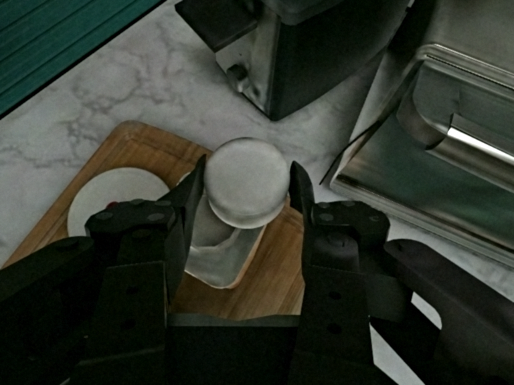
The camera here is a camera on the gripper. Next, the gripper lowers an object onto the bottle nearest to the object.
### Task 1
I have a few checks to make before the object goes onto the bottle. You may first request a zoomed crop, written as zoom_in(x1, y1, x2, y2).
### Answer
zoom_in(150, 110, 380, 340)
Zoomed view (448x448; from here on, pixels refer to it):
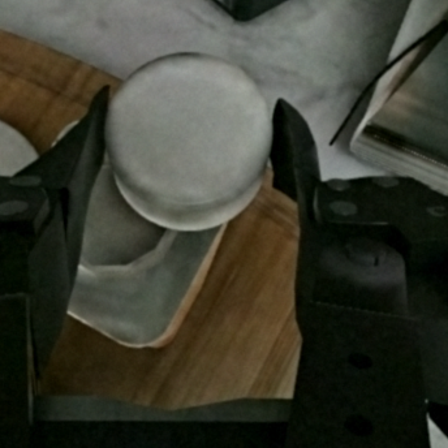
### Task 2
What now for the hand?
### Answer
Move the object 23 mm left and 9 mm to the near side. Then guide it straight on.
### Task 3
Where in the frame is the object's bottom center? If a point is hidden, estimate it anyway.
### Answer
(189, 155)
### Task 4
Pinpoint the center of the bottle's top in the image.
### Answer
(111, 204)
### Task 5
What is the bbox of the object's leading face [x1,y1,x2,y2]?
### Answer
[113, 85, 265, 231]
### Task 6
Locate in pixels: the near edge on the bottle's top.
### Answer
(120, 272)
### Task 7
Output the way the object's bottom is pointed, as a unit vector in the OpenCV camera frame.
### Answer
[-0.03, 0.31, 0.95]
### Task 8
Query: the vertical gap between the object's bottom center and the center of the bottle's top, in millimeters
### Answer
4 mm
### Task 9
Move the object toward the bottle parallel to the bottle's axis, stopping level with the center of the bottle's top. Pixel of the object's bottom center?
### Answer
(189, 159)
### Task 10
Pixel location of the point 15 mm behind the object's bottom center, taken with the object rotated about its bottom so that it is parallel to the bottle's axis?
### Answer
(190, 136)
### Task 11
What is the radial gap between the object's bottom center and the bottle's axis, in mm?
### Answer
25 mm
